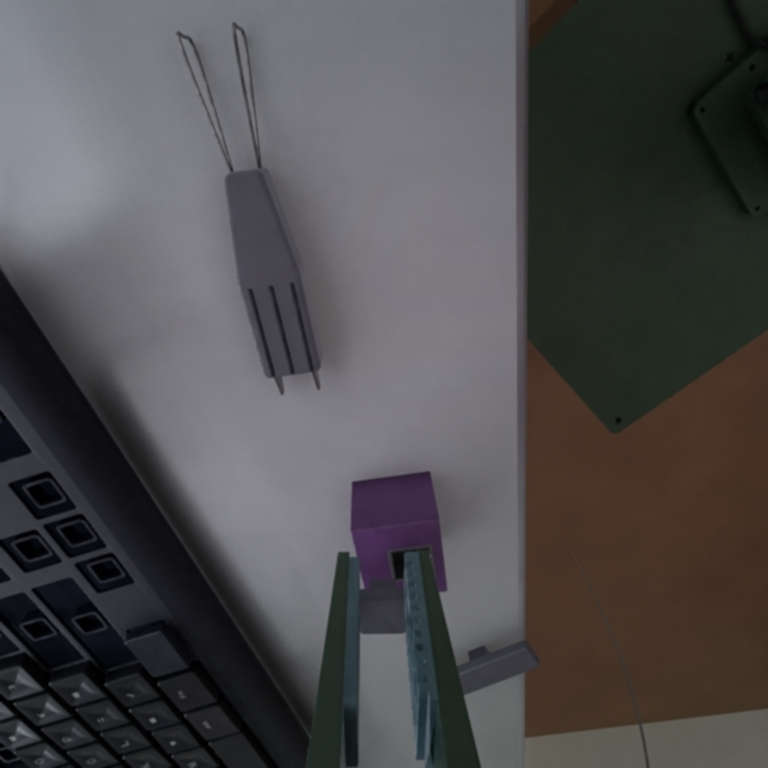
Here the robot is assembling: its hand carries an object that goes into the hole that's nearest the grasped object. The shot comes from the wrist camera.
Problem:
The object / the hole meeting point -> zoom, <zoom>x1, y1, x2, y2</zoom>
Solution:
<zoom>290, 470, 480, 660</zoom>
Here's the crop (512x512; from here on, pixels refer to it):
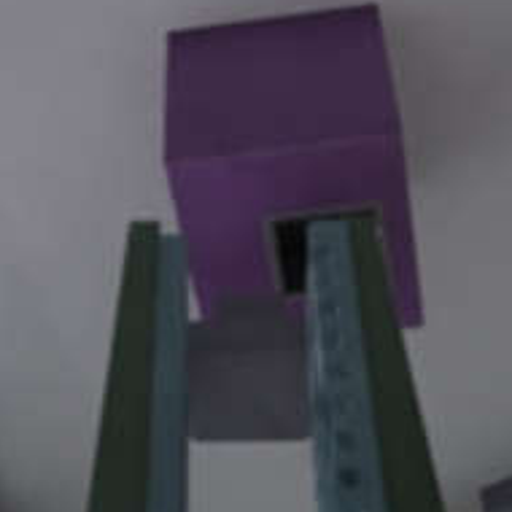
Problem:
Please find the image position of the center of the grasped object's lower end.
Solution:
(249, 319)
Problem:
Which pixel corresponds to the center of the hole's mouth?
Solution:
(328, 252)
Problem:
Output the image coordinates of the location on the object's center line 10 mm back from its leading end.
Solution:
(251, 388)
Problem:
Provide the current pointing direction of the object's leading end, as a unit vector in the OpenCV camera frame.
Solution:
[-0.03, -0.44, 0.90]
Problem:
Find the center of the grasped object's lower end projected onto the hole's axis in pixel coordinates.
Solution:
(334, 304)
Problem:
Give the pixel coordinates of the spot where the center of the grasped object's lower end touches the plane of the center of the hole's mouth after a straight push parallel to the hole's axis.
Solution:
(246, 267)
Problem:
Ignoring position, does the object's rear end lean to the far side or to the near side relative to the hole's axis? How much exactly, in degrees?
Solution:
2° to the near side
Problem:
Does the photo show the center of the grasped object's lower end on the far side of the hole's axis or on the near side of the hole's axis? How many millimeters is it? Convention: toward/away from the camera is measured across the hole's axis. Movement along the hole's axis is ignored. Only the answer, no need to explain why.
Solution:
1.5 mm to the far side
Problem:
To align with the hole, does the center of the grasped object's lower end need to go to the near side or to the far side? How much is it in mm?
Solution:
1.5 mm to the near side
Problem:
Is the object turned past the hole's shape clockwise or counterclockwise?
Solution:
clockwise
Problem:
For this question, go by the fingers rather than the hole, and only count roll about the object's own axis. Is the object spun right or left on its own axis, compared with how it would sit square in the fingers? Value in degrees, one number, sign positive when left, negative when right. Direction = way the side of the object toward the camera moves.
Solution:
0
